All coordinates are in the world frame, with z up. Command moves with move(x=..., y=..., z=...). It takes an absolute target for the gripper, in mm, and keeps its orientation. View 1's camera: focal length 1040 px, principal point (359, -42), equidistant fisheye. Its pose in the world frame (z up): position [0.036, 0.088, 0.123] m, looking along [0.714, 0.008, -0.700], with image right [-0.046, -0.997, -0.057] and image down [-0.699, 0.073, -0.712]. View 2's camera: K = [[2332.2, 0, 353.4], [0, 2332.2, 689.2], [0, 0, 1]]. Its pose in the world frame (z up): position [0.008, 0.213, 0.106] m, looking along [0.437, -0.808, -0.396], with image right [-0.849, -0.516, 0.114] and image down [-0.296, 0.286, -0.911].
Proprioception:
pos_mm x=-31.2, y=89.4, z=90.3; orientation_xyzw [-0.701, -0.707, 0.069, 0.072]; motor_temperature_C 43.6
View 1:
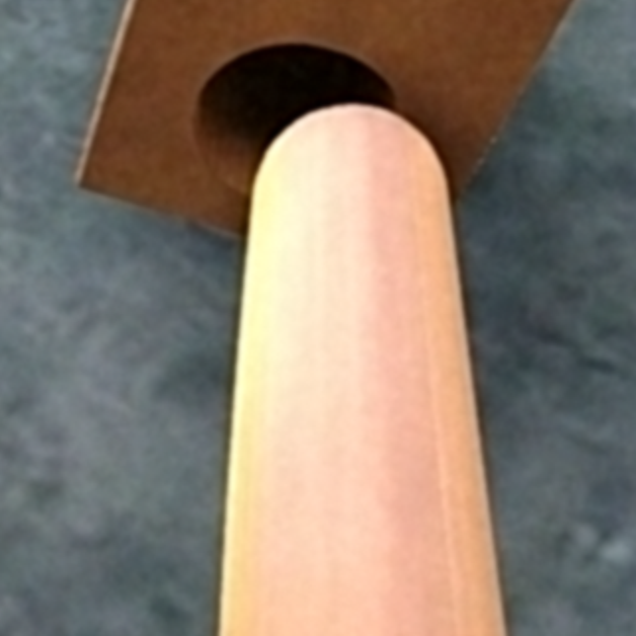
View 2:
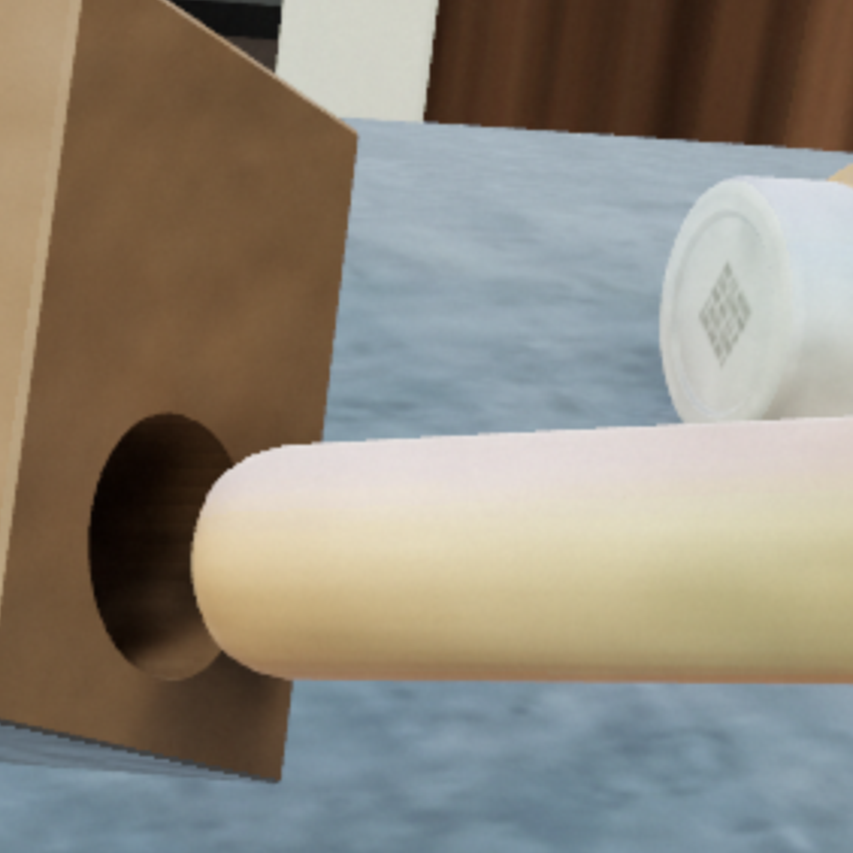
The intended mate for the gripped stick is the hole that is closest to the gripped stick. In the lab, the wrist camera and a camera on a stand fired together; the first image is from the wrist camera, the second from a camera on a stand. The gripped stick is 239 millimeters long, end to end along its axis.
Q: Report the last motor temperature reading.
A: 43.6 C
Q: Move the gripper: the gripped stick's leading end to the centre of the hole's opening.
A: move(x=-29.2, y=93.4, z=91.9)
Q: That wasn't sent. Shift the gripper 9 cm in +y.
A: move(x=-31.2, y=179.4, z=90.3)
